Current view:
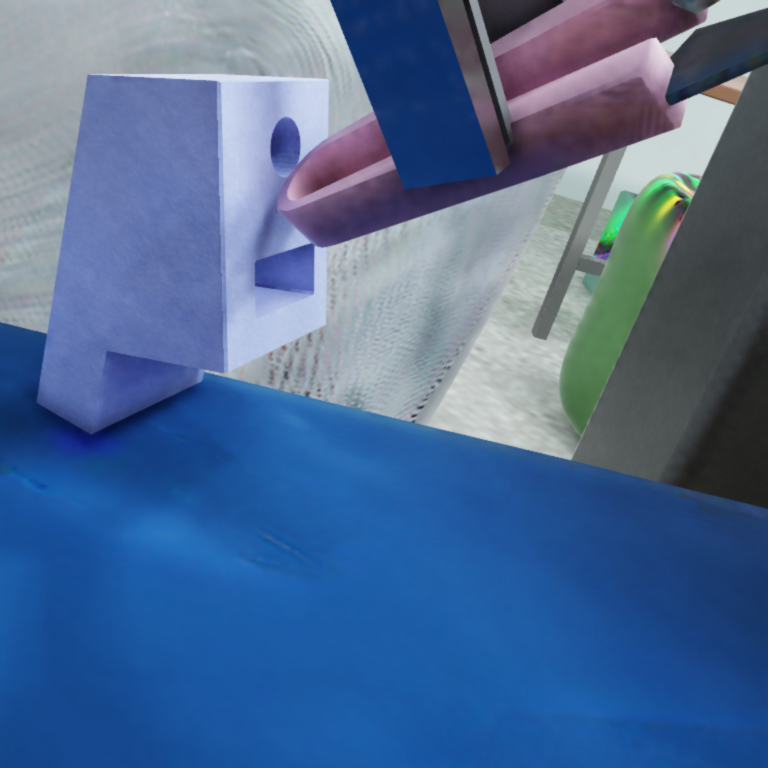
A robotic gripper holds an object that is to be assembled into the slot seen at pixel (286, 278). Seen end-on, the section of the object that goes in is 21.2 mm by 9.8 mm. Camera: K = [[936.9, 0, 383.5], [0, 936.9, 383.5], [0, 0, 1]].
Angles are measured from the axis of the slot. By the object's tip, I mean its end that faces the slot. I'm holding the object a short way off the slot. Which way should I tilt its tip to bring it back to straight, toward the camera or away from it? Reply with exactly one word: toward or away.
toward
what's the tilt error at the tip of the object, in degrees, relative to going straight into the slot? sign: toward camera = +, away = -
-21°
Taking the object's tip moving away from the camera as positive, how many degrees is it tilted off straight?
21°
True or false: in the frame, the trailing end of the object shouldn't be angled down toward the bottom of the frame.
False
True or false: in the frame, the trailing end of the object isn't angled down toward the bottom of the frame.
True
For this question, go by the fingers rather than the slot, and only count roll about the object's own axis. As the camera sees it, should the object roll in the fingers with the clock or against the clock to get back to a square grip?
with the clock
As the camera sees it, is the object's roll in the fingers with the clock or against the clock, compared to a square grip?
against the clock
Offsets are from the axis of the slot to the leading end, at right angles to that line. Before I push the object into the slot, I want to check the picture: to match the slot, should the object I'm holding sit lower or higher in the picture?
lower
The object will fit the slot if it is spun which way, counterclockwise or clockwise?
clockwise
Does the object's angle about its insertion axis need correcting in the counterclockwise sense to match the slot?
No.
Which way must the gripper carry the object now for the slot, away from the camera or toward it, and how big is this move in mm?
Away from the camera, 5 mm.
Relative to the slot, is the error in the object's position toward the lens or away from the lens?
Toward the lens
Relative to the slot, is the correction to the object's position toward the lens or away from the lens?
Away from the lens
